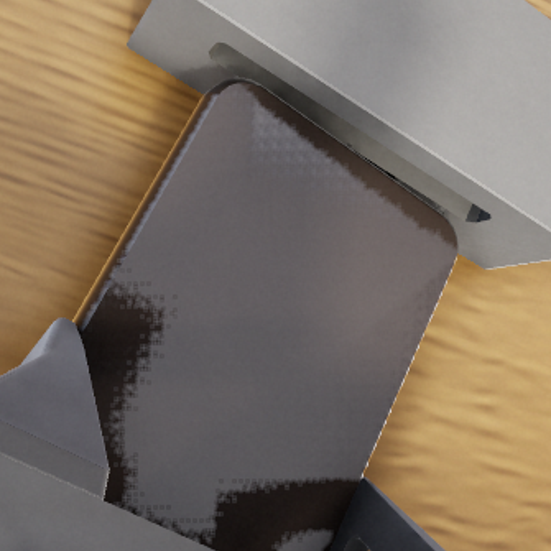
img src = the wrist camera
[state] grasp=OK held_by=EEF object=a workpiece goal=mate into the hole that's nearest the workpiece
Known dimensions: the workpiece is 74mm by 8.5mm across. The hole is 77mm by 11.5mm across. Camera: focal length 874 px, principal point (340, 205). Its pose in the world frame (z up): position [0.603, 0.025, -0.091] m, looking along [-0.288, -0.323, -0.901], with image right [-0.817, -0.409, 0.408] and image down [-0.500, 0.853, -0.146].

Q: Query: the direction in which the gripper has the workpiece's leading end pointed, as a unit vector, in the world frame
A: [-0.01, -1.00, 0.02]

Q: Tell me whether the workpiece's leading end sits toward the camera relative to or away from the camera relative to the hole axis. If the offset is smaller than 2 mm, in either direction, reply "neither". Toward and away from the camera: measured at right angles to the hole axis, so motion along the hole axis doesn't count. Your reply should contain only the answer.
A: Away

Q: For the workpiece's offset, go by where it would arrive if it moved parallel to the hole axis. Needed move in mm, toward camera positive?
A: 5.1 mm

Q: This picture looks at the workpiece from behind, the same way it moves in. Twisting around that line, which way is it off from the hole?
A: Clockwise.

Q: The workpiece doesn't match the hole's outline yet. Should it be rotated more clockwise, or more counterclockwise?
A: It should be rotated more counterclockwise.

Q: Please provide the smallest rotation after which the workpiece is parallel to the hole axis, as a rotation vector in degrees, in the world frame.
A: [1, 0, 0]

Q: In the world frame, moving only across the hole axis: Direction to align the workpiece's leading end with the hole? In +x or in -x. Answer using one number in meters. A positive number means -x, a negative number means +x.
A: -0.0022

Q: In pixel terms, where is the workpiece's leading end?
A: (350, 154)

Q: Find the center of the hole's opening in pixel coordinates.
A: (354, 139)

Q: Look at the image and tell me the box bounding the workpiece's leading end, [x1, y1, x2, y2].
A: [235, 75, 454, 224]

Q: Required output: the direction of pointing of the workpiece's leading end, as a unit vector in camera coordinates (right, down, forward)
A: [0.42, -0.85, 0.31]

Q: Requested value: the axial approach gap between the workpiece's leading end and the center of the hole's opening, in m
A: 0.0018 m

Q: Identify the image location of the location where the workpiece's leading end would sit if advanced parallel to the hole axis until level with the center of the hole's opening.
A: (353, 148)
